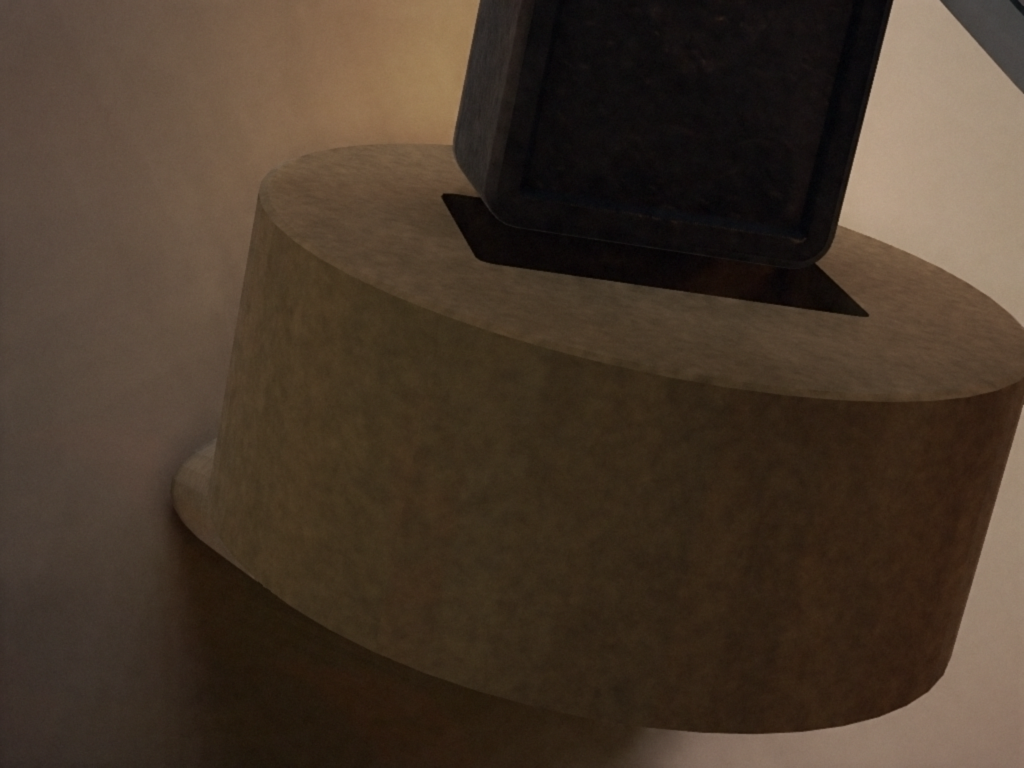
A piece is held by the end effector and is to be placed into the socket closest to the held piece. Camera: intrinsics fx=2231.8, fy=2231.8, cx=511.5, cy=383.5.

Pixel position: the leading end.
(631, 223)
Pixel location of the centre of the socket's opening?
(648, 252)
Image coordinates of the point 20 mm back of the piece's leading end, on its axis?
(662, 85)
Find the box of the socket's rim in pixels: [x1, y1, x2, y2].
[437, 191, 873, 318]
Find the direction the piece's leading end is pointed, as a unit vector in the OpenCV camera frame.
[-0.20, 0.94, 0.29]
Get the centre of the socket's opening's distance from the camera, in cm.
31.4 cm
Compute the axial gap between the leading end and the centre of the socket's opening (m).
0.0025
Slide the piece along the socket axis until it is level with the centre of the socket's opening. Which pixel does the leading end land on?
(627, 240)
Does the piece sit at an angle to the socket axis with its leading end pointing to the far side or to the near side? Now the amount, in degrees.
1° to the near side
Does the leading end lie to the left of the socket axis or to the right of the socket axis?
Left
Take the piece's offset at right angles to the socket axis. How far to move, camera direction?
4.5 mm toward the camera.
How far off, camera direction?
4.5 mm too far from the camera.
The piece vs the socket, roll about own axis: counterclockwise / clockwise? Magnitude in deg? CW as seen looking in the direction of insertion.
0°
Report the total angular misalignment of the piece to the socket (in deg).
1
